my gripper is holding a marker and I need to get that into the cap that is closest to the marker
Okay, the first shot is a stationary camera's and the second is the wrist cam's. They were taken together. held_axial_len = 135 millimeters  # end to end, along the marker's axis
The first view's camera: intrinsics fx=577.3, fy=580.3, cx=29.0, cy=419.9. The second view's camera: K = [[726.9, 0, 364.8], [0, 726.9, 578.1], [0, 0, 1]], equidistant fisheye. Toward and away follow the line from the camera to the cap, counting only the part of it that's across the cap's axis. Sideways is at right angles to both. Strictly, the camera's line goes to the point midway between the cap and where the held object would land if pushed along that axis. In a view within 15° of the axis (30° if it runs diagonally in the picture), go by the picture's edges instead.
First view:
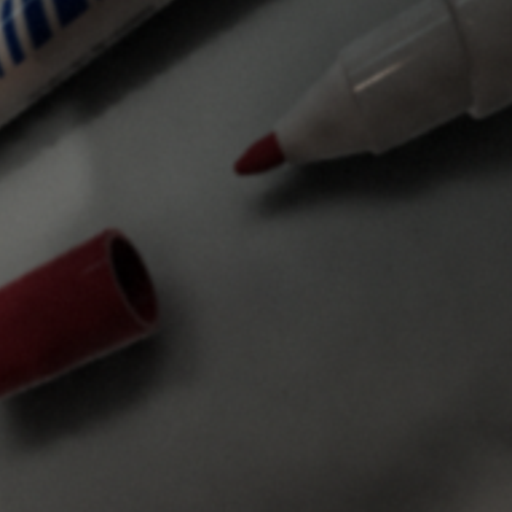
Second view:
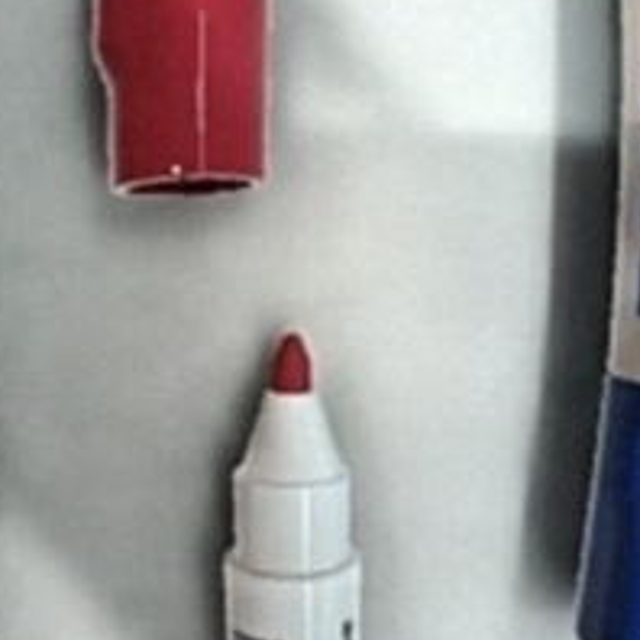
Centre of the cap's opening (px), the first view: (134, 279)
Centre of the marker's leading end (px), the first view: (234, 171)
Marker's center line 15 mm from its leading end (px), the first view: (364, 101)
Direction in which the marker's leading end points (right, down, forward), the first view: [-0.76, 0.27, 0.58]
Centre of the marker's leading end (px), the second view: (292, 333)
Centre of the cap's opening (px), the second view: (188, 186)
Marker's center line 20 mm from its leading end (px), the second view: (291, 523)
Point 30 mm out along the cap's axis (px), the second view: (201, 484)
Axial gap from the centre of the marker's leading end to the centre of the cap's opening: 15 mm
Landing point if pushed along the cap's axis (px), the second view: (291, 184)
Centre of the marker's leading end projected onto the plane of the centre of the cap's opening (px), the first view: (130, 227)
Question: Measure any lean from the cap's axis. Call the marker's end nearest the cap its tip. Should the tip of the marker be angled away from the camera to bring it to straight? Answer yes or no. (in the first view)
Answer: no
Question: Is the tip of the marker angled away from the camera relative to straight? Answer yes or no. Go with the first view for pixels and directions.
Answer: yes
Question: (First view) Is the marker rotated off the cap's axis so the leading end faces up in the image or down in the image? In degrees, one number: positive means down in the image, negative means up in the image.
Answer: 0
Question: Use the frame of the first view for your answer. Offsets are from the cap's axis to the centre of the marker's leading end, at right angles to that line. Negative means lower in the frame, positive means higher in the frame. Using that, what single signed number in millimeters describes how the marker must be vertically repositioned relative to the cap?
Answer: -6 mm
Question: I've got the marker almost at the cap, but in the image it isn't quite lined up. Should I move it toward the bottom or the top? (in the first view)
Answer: bottom
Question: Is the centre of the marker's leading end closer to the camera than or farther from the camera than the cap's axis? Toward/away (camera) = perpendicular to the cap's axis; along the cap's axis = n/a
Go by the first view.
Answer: Farther
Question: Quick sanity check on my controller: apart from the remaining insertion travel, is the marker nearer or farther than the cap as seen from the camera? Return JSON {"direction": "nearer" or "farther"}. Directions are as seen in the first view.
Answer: {"direction": "farther"}
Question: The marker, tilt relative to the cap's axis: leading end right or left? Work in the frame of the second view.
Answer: Right
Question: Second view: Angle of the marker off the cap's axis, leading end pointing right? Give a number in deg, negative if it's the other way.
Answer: +2
